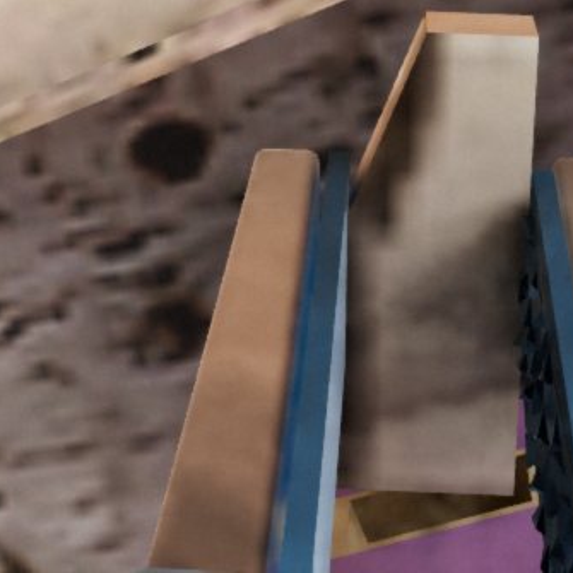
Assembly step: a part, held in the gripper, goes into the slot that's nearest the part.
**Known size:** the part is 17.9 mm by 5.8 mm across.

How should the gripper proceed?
Swing the part's rear end 20 degrees to the left and 5 degrees away from the viewer, pivoting on its leading end. Then push it straight in.
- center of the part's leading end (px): (424, 474)
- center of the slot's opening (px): (437, 500)
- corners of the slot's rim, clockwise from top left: (349, 500), (525, 453), (532, 500), (347, 548)
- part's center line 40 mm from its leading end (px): (437, 118)
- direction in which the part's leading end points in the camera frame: [0.00, 0.93, 0.37]
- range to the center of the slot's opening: 14.7 cm
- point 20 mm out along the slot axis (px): (373, 344)
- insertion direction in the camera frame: [0.34, 0.88, 0.33]
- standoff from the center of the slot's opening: 3.5 mm
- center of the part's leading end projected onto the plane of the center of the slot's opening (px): (434, 500)
